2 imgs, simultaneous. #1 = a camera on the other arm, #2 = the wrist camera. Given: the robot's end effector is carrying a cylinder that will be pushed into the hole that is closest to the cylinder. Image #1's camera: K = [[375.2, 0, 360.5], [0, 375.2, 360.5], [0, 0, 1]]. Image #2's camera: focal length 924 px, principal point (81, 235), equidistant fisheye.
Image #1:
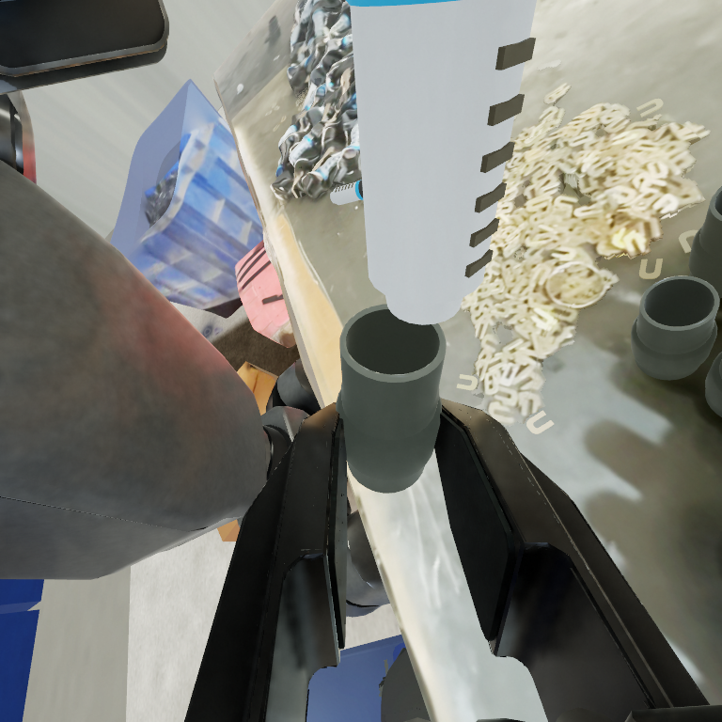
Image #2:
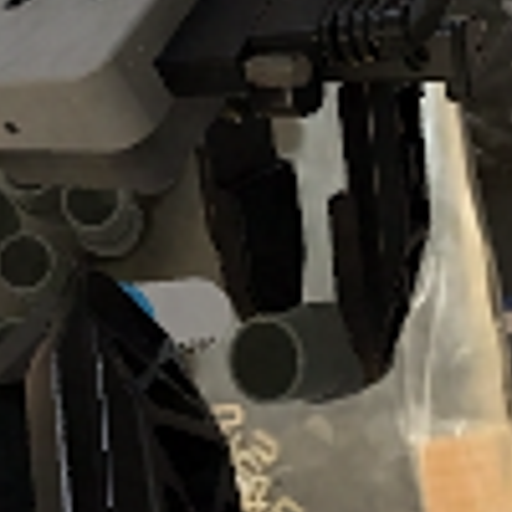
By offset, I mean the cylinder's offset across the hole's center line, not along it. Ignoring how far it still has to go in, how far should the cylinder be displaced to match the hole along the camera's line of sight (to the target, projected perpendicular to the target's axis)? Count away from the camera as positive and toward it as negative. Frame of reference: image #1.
+11 mm
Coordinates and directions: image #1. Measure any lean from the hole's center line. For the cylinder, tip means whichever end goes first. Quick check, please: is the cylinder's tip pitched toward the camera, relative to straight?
Yes
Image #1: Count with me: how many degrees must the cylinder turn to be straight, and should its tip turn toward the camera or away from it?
1.6 degrees, away from the camera.
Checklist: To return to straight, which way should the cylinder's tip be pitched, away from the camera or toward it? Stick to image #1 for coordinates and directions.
The tip should be pitched 1.6° away from the camera.
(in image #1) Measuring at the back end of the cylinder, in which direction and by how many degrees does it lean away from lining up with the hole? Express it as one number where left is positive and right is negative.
+2.5°
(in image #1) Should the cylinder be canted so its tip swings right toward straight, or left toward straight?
Left
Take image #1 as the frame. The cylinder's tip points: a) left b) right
b
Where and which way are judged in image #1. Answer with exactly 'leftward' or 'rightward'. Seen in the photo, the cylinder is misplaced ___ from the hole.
rightward
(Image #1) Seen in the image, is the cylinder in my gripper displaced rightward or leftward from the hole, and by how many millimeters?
Rightward, 4 mm
